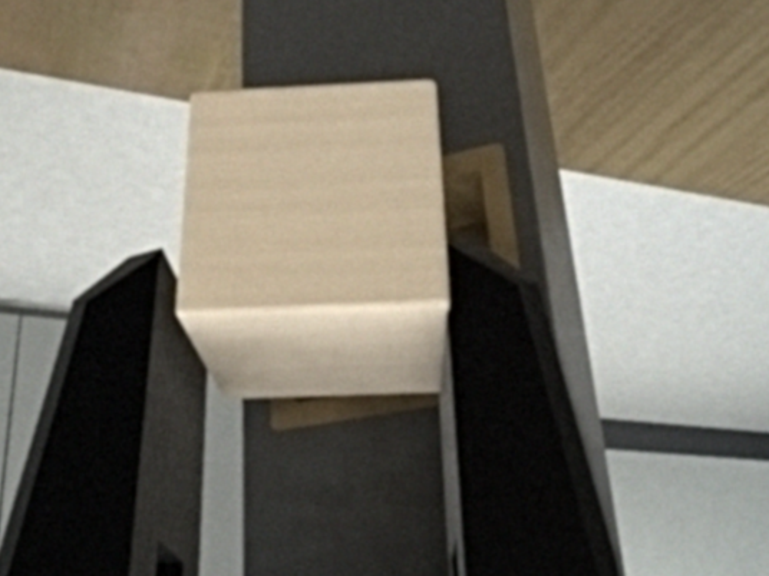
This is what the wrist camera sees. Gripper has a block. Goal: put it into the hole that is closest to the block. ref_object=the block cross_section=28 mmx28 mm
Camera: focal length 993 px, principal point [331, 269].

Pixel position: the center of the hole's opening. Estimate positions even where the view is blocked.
[388, 284]

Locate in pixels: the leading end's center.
[331, 295]

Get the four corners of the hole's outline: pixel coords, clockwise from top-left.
[288, 214], [480, 168], [505, 367], [293, 403]

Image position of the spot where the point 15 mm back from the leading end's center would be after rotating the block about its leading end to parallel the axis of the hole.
[284, 250]

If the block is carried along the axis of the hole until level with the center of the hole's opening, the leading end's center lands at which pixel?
[378, 340]

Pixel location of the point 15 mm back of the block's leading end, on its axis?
[321, 244]

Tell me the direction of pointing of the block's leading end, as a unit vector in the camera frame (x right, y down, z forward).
[0.08, 0.43, 0.90]

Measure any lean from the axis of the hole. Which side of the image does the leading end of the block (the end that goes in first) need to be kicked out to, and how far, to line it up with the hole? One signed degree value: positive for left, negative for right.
-18°

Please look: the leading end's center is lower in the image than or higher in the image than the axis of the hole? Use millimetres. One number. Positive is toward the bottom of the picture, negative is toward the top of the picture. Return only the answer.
+8.8

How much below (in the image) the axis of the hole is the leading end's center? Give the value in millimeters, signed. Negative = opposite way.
+8.8

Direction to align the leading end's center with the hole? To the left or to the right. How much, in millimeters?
1.8 mm right

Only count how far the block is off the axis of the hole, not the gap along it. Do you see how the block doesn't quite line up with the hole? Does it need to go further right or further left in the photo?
It needs to go further right.

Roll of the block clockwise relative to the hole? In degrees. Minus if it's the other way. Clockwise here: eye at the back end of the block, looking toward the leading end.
+2

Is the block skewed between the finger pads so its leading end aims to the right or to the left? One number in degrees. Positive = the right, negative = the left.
0
